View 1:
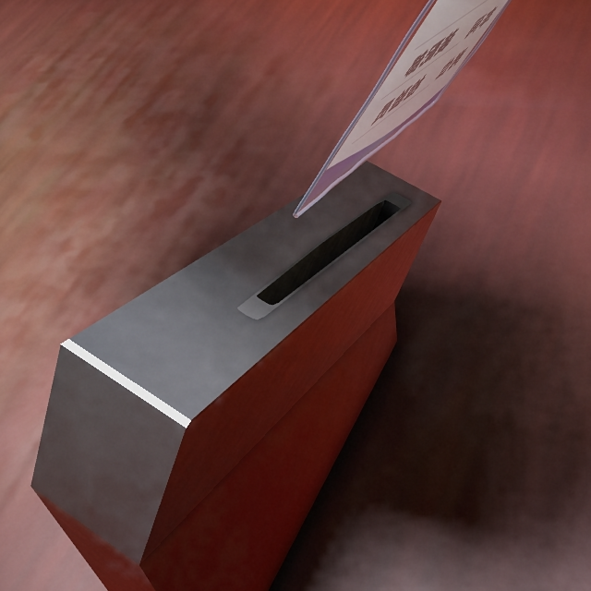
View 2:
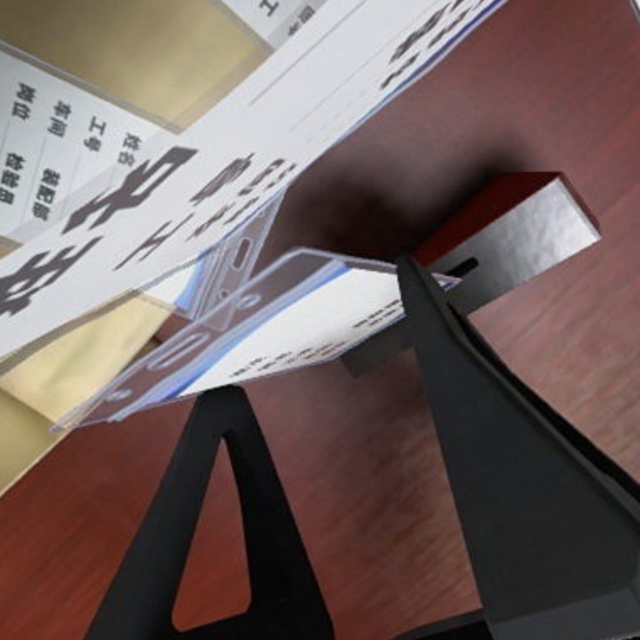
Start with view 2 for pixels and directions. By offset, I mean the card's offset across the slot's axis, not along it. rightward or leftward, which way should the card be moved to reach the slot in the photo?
leftward

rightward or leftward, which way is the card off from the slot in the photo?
rightward

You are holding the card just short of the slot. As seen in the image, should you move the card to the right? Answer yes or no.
No

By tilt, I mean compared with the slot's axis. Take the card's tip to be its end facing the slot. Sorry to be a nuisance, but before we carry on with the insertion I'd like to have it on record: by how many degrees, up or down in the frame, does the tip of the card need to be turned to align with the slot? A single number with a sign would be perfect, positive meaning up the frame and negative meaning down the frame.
+19°

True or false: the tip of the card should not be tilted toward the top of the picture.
False

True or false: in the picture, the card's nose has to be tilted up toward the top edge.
True
